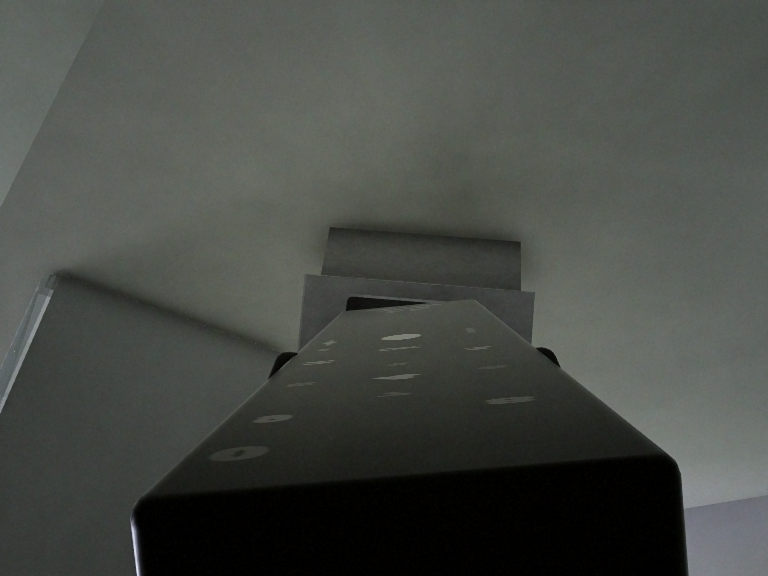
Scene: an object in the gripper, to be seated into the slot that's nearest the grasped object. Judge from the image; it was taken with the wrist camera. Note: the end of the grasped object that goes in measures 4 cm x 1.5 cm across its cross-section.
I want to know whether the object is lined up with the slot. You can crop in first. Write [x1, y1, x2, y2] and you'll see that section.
[210, 100, 540, 430]
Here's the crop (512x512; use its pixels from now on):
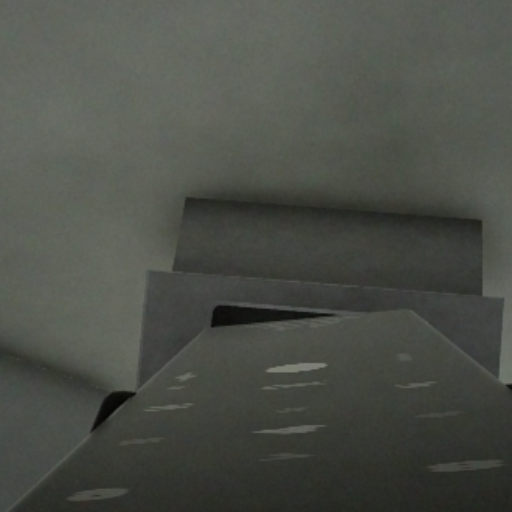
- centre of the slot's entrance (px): (312, 356)
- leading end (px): (311, 357)
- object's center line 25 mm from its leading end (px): (311, 375)
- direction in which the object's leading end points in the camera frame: [0.04, -0.06, 1.00]
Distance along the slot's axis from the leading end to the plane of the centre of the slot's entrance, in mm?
Hard to tell when looking along the axis: probably 5 to 27 mm. A look from the side would settle it.
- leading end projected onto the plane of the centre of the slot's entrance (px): (312, 358)
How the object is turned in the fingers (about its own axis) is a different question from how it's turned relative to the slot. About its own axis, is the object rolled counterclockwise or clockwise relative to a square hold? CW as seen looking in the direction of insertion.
counterclockwise
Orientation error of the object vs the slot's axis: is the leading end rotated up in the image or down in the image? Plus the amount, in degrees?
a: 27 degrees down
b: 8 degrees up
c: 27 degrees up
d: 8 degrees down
b
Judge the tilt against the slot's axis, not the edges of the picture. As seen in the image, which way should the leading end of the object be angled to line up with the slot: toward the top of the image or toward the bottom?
bottom
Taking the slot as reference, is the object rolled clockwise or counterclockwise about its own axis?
counterclockwise
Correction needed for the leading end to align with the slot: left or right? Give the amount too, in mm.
0 mm
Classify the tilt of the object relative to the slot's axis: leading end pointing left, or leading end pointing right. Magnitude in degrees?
1 degree left
